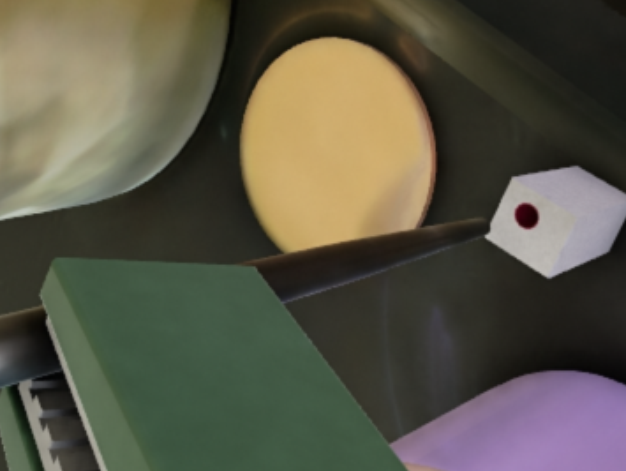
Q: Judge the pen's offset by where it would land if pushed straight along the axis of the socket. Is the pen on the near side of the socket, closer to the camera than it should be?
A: Yes
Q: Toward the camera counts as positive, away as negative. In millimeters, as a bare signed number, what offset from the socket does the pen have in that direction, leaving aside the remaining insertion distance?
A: 6
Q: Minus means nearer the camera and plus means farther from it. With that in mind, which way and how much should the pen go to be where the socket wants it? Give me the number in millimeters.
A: +6 mm
